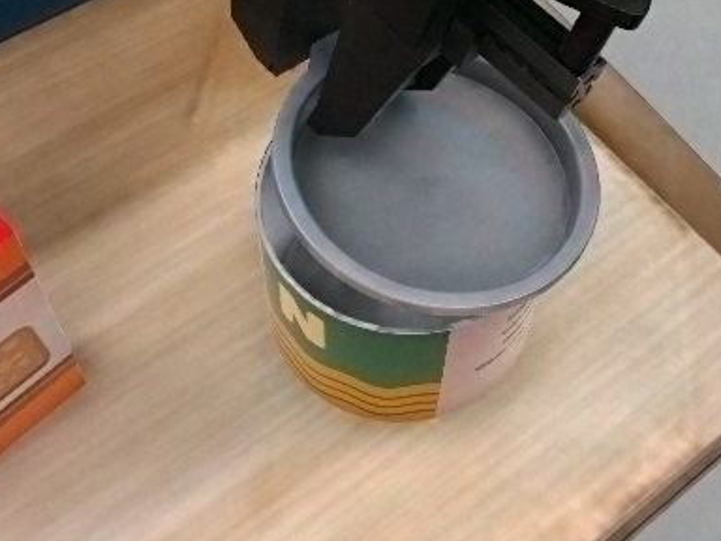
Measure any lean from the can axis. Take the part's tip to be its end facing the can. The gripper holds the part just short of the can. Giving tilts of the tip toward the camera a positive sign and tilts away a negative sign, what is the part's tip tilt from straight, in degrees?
+4°
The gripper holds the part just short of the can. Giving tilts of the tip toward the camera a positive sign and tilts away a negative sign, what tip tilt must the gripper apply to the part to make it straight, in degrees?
-4°
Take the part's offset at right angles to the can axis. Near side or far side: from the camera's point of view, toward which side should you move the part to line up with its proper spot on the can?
Far side
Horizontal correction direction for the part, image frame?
left
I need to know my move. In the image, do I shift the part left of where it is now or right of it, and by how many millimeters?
Left of it, 4.4 mm
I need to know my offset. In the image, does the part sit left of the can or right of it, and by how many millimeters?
Right of it, 4.4 mm
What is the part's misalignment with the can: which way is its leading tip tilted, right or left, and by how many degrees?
Left, 9 degrees
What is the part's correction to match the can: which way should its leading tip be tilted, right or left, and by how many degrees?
Right, 9 degrees
